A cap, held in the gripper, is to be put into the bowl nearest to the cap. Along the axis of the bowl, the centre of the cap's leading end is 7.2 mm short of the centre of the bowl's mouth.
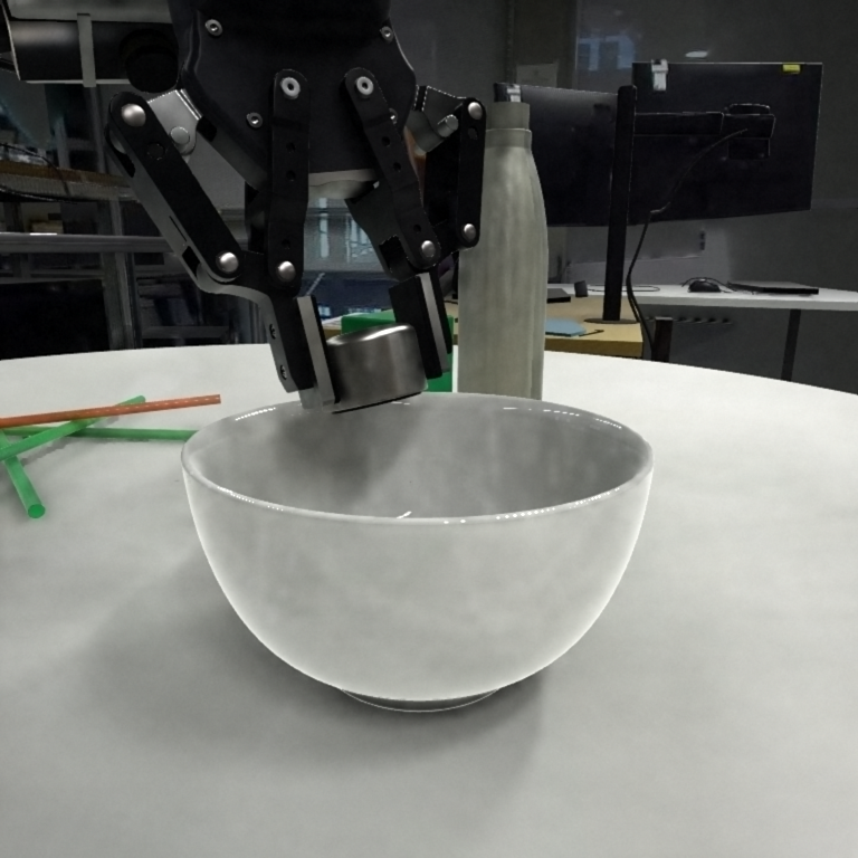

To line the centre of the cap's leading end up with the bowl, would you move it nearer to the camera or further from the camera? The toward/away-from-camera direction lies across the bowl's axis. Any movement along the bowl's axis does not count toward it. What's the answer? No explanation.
Nearer

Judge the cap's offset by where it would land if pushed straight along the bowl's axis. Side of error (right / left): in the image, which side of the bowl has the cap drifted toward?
Left

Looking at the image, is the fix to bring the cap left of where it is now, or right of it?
The fix is to bring it right.

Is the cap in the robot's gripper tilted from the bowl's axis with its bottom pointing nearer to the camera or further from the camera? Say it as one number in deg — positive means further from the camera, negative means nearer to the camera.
-10

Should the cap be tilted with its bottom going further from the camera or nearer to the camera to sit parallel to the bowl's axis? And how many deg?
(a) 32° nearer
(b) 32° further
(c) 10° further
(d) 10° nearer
c

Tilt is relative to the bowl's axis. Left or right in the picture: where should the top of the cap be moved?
Right

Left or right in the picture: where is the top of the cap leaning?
Left

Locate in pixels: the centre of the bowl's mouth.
(418, 436)

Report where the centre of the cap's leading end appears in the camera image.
(376, 403)

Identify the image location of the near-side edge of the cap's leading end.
(372, 406)

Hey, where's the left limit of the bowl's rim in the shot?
(198, 438)

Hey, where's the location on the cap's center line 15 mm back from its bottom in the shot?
(367, 363)

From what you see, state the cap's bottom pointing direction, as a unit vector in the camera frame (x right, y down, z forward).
[0.22, 0.97, 0.10]

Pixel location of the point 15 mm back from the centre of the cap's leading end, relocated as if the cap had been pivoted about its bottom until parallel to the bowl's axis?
(376, 362)

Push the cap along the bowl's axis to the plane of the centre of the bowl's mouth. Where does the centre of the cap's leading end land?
(376, 422)
